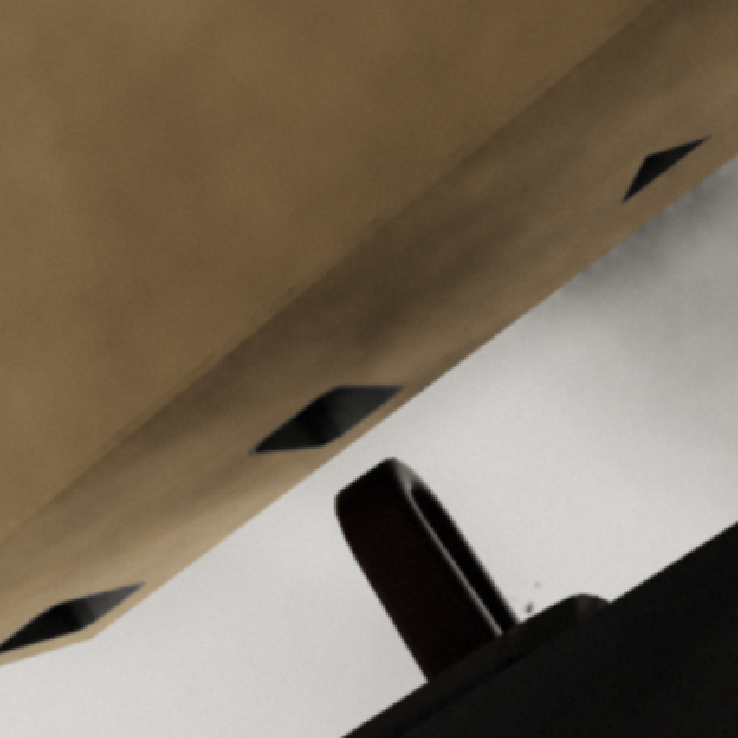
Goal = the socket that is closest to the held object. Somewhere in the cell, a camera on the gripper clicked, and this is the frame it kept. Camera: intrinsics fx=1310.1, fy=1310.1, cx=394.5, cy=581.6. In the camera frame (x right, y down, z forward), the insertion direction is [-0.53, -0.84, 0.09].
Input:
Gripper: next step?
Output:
Roll the held object 8° anticlockwise, as seen from its rear end. Move the held object 2.0 mm toward the viewer. Then guide it straight in.

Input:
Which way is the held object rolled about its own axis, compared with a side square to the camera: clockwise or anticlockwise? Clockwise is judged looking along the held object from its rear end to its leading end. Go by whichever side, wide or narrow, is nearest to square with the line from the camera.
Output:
anticlockwise

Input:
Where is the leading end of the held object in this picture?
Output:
[365, 473]

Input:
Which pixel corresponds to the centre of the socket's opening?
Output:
[329, 418]

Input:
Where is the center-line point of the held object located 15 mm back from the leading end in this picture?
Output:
[440, 592]

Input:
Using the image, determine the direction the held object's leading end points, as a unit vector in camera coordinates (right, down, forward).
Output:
[-0.52, -0.84, 0.11]

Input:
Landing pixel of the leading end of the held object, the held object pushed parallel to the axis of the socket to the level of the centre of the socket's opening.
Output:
[333, 421]
